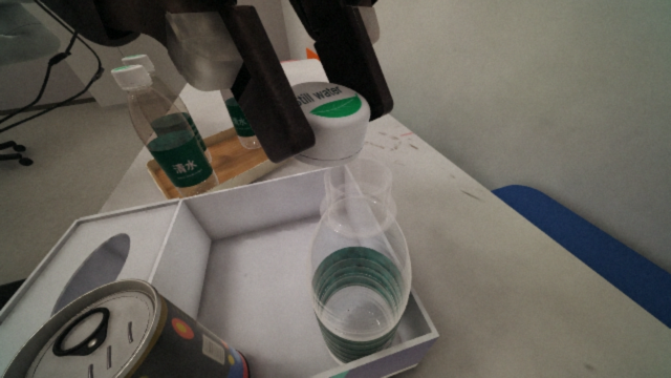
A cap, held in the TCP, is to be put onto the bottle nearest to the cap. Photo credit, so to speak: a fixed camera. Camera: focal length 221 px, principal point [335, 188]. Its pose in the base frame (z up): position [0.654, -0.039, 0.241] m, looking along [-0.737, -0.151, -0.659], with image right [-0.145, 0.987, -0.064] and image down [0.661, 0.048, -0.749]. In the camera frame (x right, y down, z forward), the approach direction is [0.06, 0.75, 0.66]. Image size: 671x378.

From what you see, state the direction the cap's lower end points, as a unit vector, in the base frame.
[-0.08, -0.21, -0.97]
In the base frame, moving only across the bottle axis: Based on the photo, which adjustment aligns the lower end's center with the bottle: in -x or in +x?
+x
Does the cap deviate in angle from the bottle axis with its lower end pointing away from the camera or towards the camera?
away
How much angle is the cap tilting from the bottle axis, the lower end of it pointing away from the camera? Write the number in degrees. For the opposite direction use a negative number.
6.6
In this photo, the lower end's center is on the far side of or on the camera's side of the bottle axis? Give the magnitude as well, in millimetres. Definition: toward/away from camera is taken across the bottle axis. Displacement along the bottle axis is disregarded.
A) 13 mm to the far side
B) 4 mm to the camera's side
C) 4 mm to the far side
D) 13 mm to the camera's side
A
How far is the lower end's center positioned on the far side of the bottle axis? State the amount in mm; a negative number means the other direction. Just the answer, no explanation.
13
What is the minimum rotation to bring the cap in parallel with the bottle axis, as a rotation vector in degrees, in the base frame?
[12, -5, 0]
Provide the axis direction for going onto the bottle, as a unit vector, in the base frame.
[0.00, 0.00, -1.00]
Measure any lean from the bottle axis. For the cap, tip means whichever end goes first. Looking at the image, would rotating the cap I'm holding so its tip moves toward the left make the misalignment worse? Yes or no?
Yes
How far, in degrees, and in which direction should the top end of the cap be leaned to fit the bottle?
11.2° to the left
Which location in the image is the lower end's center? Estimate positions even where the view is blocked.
[322, 139]
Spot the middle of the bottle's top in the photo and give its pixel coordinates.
[357, 174]
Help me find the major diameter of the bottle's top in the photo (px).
69 px
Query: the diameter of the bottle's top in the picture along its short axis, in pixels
43 px
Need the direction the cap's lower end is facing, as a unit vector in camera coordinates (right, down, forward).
[-0.13, 0.67, 0.73]
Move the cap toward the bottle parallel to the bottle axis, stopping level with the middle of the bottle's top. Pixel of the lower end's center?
[324, 157]
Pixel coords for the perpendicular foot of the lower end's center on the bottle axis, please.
[358, 155]
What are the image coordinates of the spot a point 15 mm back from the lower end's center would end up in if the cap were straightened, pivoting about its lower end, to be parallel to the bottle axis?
[317, 101]
